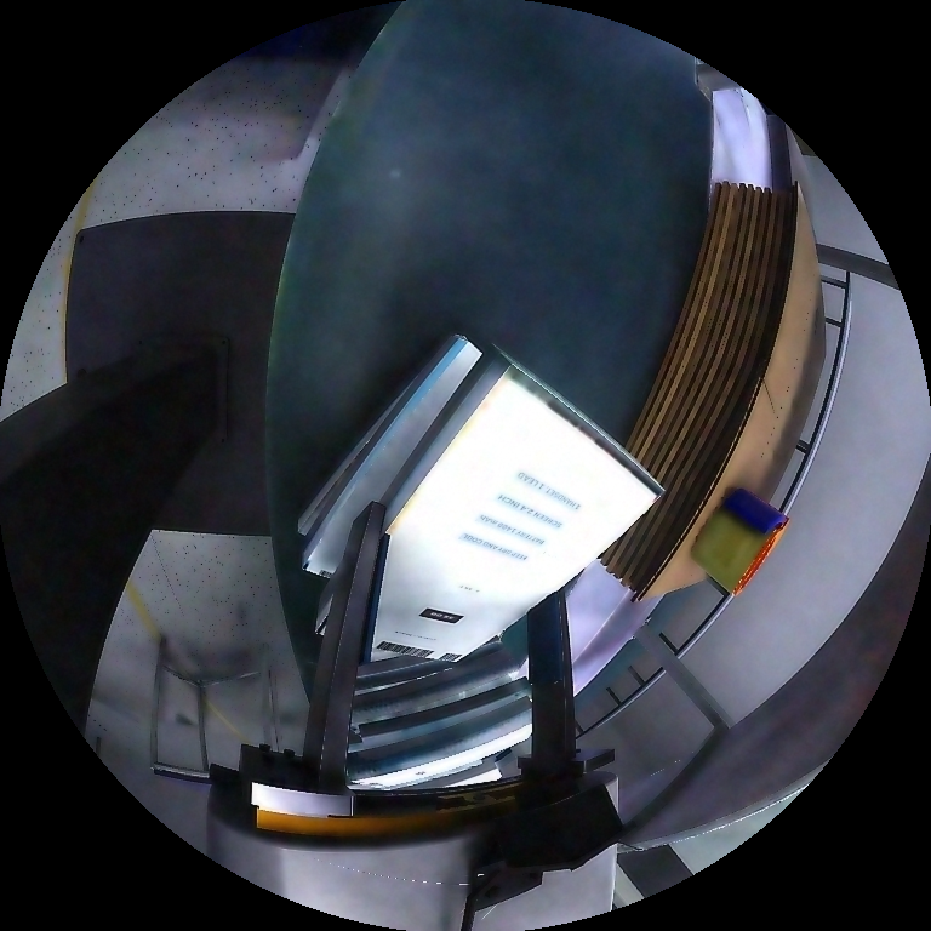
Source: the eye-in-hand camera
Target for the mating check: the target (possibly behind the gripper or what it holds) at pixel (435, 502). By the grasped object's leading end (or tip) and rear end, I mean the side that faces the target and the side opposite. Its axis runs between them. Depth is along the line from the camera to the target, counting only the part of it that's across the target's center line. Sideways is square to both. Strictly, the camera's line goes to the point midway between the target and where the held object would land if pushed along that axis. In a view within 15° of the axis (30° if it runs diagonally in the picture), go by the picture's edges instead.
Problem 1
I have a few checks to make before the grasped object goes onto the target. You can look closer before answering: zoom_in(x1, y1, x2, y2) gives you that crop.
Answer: zoom_in(120, 210, 650, 740)
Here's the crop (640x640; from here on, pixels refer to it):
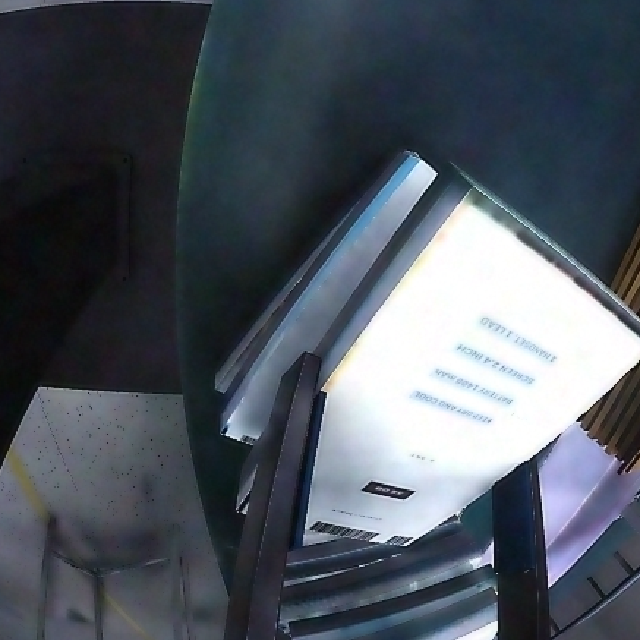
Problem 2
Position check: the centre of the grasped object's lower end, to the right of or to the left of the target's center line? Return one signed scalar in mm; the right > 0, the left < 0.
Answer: 3
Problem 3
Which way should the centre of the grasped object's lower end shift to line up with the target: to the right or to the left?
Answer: left
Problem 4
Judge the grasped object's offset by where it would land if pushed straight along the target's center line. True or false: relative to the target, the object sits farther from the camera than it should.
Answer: False
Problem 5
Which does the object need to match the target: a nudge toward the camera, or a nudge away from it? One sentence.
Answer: It needs a nudge away from the camera.
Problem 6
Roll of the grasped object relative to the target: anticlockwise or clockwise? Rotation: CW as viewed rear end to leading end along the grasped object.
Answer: anticlockwise
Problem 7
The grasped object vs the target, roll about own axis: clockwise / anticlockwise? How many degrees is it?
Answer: anticlockwise, 8 degrees
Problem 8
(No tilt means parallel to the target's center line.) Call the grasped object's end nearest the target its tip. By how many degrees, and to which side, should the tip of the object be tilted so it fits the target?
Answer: 14° to the left
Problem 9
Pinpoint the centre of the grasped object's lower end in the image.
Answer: (415, 399)
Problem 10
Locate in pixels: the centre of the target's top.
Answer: (381, 354)
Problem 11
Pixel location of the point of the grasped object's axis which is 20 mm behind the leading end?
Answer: (423, 441)
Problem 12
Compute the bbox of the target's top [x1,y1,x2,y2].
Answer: [218, 157, 537, 477]
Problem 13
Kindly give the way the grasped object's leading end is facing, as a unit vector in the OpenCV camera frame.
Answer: [-0.15, -0.56, 0.82]
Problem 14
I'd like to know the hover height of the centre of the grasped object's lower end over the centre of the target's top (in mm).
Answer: 39 mm
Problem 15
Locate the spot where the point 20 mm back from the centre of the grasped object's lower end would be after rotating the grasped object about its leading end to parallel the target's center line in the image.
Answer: (437, 435)
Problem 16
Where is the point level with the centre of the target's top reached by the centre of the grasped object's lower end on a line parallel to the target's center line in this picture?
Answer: (383, 345)
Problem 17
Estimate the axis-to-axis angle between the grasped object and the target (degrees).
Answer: 14 degrees
